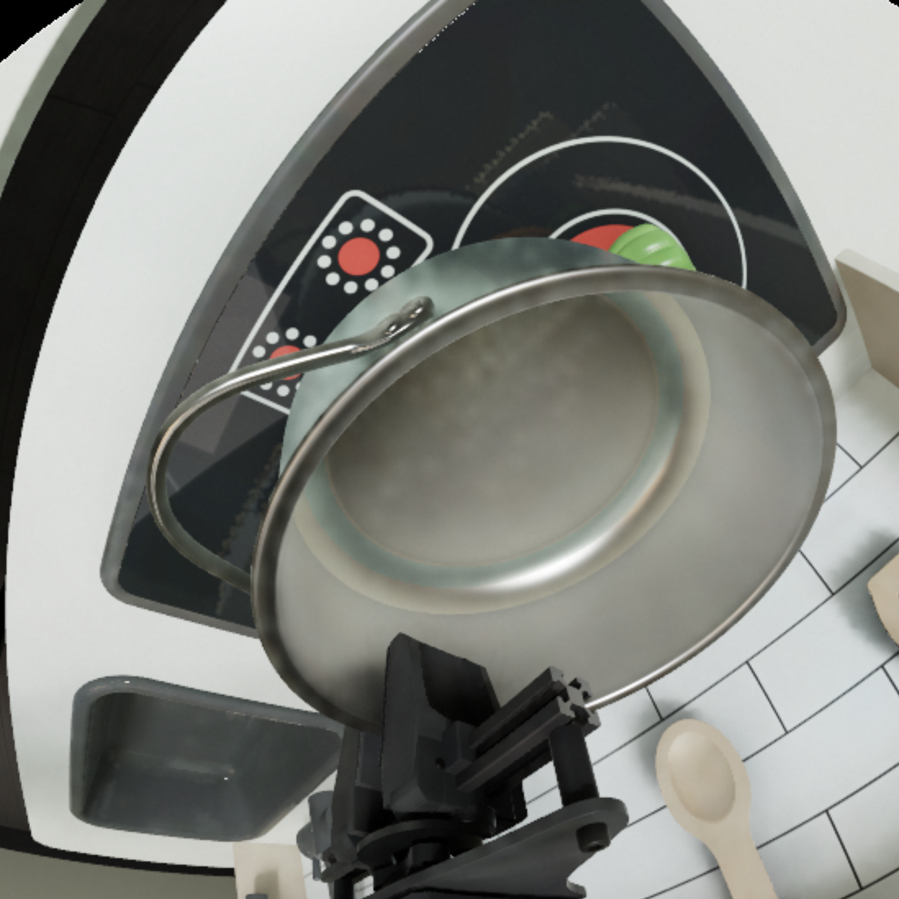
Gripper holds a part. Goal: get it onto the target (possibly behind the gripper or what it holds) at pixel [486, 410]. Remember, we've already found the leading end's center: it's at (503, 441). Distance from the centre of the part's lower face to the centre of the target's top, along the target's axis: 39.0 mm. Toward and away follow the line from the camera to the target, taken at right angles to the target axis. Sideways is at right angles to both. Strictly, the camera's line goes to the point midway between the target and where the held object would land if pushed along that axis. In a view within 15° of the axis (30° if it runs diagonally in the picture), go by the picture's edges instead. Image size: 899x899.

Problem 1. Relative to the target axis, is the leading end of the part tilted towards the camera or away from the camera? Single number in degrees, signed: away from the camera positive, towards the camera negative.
-1.7
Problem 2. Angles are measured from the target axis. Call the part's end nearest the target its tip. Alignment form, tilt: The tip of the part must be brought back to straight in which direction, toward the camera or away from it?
The tip must be brought back 1.7° away from the camera.
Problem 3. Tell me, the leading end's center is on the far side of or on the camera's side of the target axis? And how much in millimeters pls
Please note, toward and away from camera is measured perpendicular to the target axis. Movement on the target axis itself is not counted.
14.0 mm to the camera's side
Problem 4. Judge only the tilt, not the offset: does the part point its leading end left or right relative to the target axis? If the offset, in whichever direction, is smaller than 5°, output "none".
none
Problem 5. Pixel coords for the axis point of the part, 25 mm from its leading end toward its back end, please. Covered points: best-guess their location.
(539, 501)
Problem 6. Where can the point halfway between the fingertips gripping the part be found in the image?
(414, 668)
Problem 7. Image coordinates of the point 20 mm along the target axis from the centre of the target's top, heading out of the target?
(504, 441)
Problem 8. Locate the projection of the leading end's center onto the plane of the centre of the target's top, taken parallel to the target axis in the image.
(467, 379)
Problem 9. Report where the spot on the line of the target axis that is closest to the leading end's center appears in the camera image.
(524, 476)
